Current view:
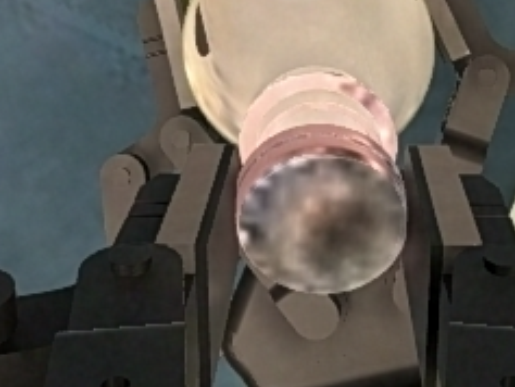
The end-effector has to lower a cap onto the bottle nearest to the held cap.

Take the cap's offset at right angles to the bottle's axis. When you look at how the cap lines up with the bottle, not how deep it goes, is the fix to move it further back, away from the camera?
Yes

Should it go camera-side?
No.

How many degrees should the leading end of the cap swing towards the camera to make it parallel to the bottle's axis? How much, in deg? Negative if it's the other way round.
-5

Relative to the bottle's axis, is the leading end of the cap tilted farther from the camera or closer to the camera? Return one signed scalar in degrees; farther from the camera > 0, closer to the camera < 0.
-5
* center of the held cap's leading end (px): [320, 198]
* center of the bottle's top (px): [319, 163]
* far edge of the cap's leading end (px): [317, 268]
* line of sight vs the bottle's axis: 25 degrees
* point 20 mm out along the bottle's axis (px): [318, 212]
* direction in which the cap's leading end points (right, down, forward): [-0.03, -0.41, 0.91]
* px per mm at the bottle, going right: 5.3
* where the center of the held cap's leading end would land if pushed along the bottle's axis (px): [322, 144]
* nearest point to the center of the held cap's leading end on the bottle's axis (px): [317, 218]
